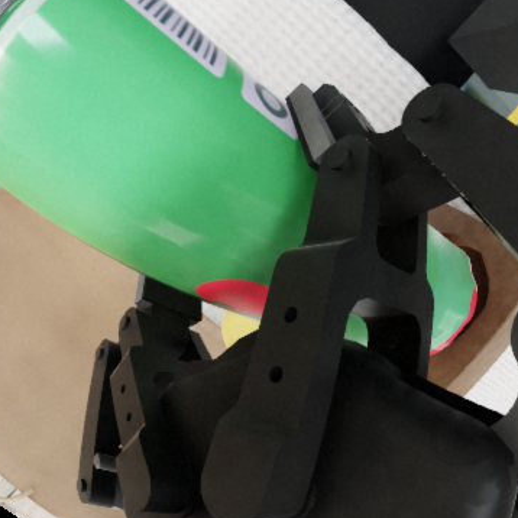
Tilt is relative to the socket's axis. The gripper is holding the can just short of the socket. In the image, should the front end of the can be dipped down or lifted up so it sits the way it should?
down

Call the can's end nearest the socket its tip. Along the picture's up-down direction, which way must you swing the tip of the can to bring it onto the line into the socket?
Downward

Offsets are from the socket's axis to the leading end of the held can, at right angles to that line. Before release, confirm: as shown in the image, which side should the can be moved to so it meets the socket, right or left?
Right

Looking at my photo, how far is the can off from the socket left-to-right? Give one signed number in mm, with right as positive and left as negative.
-3.3 mm

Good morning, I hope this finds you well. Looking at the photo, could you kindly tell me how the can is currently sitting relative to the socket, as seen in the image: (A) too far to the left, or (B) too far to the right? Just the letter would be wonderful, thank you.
A

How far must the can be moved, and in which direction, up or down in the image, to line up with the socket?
7.5 mm up
